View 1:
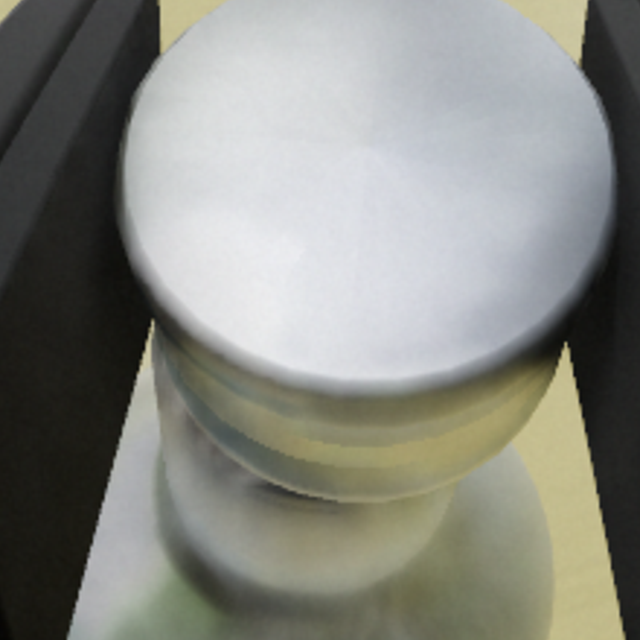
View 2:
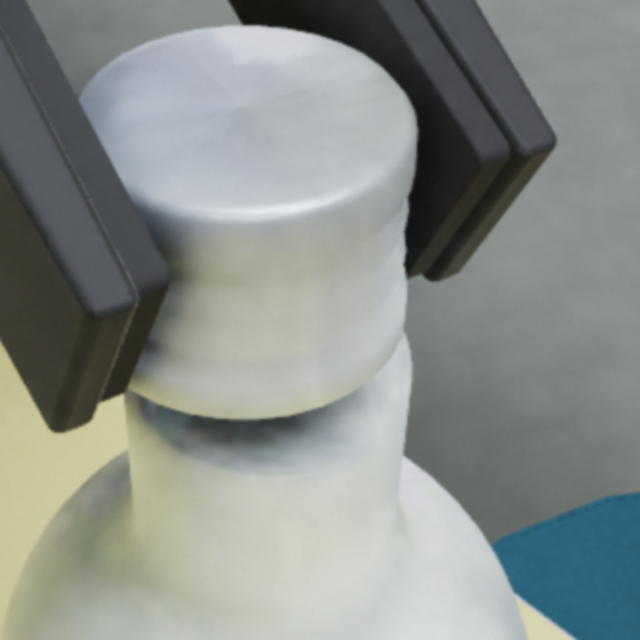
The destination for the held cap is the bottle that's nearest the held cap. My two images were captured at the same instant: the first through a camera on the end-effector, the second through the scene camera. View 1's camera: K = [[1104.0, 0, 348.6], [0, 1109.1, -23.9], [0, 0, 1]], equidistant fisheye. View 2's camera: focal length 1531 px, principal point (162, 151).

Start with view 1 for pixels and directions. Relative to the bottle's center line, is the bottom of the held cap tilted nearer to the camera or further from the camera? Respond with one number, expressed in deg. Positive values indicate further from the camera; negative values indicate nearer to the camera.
7.7

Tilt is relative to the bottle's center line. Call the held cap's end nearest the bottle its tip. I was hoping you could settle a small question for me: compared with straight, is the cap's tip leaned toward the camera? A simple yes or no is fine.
No

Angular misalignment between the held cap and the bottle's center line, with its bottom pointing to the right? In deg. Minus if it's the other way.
3.2

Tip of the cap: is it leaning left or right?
Right.
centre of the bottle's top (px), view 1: (326, 346)
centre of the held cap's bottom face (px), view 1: (360, 312)
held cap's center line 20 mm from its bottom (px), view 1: (368, 169)
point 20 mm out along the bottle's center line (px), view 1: (348, 191)
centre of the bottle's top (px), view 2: (265, 359)
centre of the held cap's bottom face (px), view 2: (242, 315)
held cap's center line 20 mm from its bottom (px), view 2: (240, 130)
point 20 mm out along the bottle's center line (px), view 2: (267, 206)
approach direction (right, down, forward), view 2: [0.04, 0.74, 0.68]
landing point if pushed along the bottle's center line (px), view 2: (242, 362)
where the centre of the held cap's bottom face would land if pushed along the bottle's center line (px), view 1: (352, 356)

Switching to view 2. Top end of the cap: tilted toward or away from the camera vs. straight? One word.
away
